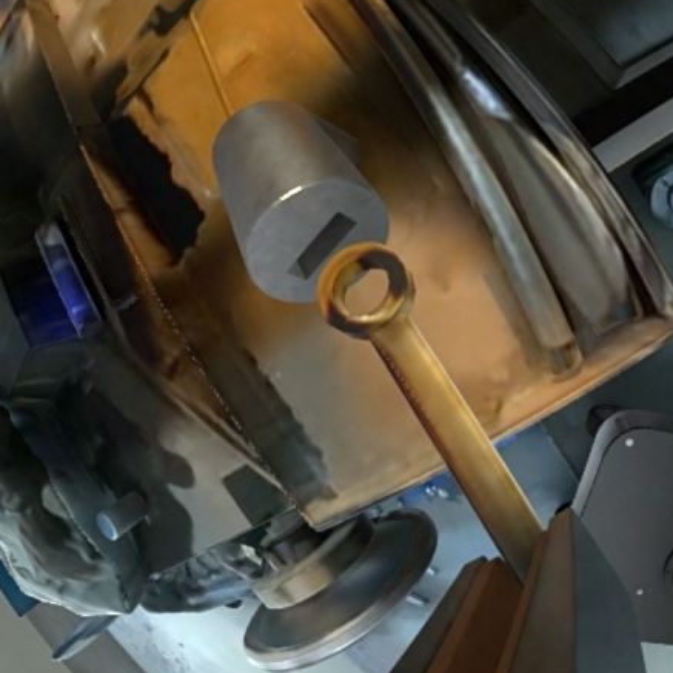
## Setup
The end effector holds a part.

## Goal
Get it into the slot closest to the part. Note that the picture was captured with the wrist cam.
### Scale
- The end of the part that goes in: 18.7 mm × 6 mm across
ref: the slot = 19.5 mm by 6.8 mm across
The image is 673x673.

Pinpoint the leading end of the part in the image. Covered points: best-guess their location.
(344, 258)
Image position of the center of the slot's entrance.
(321, 247)
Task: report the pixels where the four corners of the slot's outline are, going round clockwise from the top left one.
(338, 211), (357, 222), (306, 280), (285, 272)
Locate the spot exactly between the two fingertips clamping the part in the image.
(545, 593)
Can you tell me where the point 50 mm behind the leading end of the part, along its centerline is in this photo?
(479, 469)
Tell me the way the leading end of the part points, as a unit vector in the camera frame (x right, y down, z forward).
[-0.50, -0.81, 0.31]
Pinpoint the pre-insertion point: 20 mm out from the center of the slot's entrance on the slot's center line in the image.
(353, 304)
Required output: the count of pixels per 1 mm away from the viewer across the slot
3.1
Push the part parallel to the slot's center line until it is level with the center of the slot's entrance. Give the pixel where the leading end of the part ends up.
(323, 224)
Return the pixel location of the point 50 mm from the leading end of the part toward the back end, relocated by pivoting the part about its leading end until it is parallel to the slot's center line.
(468, 467)
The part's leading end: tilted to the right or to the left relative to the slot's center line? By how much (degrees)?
Left, 2 degrees
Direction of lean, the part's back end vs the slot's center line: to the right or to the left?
Right
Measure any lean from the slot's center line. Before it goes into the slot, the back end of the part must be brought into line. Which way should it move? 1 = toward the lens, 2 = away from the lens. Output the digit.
1
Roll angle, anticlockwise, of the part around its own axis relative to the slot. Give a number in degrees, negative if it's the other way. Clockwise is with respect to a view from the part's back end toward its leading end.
-14
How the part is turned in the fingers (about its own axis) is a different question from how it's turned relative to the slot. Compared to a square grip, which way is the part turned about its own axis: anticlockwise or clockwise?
Clockwise
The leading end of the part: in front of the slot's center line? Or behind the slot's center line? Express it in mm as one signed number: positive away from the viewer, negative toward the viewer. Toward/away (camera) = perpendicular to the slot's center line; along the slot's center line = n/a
-5.7
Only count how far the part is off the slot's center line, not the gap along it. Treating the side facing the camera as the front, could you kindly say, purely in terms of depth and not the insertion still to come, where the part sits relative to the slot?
In front of it
